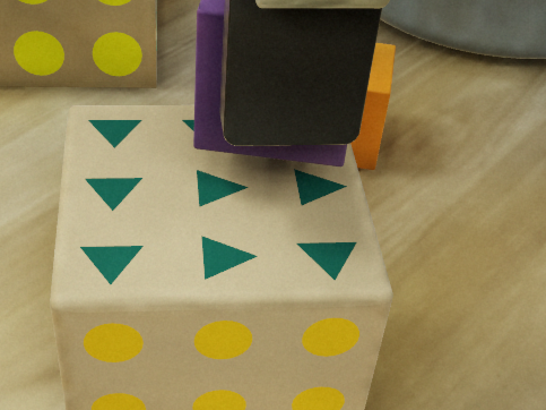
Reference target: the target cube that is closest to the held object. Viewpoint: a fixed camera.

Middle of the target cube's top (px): (214, 187)
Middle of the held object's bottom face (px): (275, 117)
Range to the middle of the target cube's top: 15.5 cm
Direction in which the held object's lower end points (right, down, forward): [-0.05, 0.70, 0.71]
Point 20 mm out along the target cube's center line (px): (218, 88)
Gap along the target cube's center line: 0.0072 m
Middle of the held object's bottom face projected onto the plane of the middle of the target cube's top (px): (272, 150)
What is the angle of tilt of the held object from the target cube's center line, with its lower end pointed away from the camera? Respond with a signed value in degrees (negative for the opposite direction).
-1
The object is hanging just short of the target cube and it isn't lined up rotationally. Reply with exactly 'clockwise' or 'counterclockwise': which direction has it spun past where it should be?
clockwise
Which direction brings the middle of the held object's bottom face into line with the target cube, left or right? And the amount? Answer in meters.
Left, 0.0098 m
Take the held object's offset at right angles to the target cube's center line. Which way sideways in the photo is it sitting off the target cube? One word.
right
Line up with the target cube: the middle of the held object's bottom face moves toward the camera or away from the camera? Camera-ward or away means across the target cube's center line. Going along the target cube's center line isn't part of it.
Toward
